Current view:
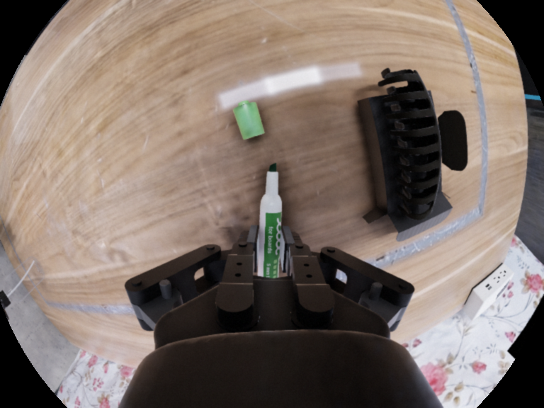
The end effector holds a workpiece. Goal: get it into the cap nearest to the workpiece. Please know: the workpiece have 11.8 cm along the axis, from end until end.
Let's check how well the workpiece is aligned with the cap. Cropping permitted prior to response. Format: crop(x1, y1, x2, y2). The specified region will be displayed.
crop(230, 130, 330, 230)
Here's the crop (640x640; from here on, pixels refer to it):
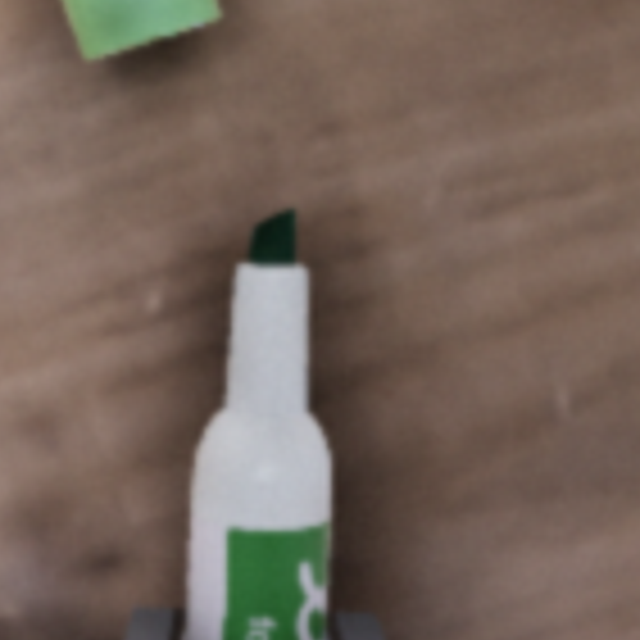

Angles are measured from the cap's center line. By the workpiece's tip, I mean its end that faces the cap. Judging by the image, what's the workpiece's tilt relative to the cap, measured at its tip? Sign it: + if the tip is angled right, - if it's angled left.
20°

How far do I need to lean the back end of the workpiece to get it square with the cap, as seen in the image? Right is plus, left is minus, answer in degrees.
20°

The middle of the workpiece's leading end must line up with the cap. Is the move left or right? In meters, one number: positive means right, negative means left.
-0.0080

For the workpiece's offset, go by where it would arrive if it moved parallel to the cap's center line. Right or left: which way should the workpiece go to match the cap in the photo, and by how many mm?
Left, 8.0 mm

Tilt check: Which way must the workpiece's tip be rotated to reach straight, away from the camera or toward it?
The tip must be rotated 6° toward the camera.

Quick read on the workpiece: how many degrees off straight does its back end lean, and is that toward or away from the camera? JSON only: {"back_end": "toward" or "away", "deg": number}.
{"back_end": "toward", "deg": 6}

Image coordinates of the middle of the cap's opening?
[153, 39]

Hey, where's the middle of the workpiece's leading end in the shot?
[281, 208]

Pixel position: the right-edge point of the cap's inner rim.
[195, 26]

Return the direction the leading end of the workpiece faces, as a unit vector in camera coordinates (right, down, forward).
[0.04, -0.97, -0.23]

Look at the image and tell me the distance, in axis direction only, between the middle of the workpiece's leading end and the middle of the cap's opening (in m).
0.0223 m

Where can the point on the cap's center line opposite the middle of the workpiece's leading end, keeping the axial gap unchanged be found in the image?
[212, 228]

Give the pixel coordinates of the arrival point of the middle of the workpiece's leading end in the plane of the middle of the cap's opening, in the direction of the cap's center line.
[223, 17]
